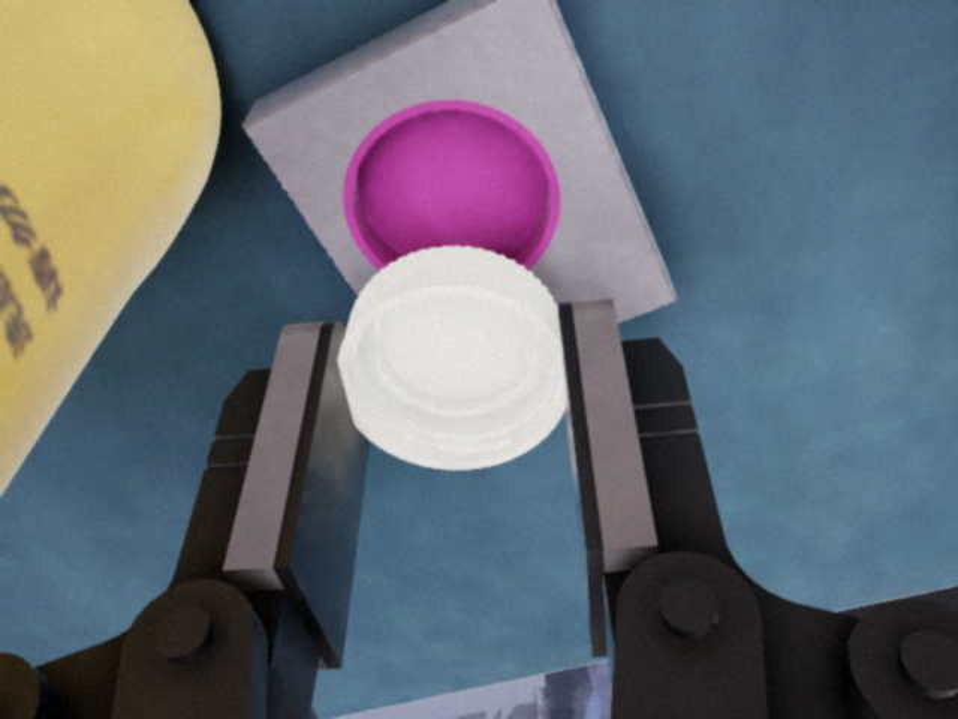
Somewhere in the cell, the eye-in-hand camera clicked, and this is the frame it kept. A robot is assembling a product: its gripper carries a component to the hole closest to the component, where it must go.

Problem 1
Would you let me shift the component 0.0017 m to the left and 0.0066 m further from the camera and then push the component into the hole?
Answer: Not yet. That move goes the wrong way. Move the component 0.0017 m to the left and 0.0066 m nearer to the camera. Then guide it straight in.

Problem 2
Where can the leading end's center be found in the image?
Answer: (456, 335)

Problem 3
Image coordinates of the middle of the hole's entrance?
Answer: (451, 206)

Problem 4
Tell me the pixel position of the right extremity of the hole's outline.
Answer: (550, 211)

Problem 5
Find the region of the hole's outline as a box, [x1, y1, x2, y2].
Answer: [352, 109, 550, 290]

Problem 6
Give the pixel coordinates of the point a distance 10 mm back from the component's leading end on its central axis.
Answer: (453, 381)

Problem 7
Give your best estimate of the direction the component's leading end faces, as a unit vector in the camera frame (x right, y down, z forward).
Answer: [0.02, -0.60, 0.80]

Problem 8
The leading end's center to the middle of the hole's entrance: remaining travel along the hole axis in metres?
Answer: 0.0253 m

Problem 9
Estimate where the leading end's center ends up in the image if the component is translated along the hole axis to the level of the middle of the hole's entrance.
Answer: (460, 243)

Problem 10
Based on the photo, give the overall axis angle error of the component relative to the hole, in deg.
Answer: 1°
